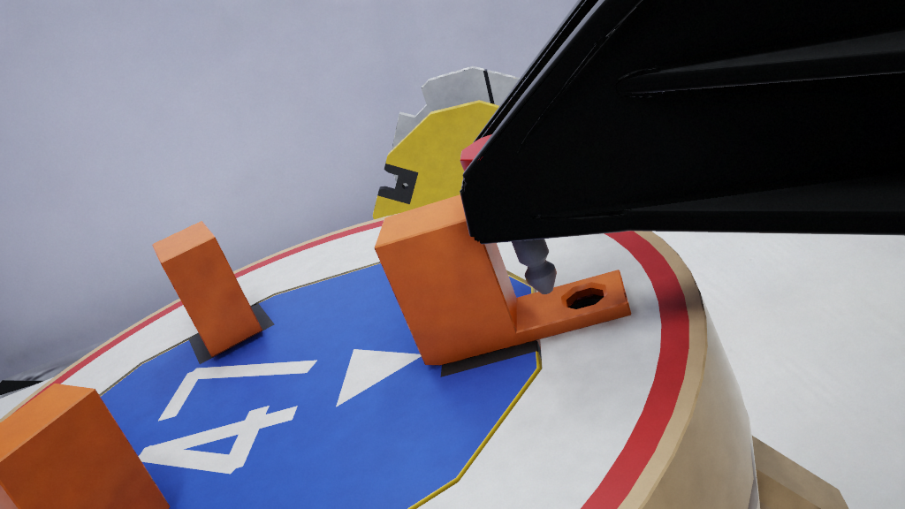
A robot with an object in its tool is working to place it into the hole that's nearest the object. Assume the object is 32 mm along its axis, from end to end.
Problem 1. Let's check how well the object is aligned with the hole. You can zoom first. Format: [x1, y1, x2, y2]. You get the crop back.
[480, 210, 640, 370]
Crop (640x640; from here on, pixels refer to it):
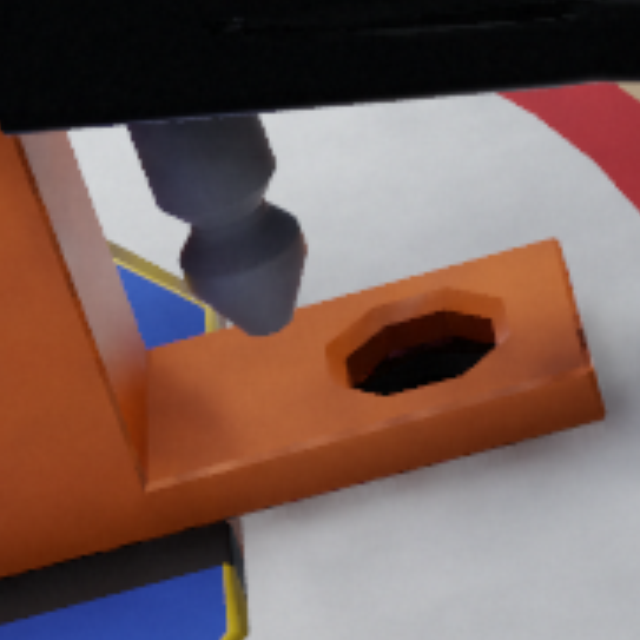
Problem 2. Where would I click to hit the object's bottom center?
[270, 327]
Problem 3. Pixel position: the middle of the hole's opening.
[417, 342]
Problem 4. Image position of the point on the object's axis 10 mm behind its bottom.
[203, 149]
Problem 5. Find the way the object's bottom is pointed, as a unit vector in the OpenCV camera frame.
[0.36, 0.85, 0.39]
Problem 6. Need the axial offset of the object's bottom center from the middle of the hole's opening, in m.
0.0058 m
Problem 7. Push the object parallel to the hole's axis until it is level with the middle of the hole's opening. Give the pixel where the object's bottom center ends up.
[304, 427]
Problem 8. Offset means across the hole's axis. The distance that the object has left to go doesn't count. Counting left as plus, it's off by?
6.5 mm
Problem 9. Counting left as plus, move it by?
-6.5 mm
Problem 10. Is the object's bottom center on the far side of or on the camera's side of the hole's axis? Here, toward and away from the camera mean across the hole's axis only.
Camera's side
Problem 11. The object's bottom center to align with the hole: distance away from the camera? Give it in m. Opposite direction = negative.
0.0047
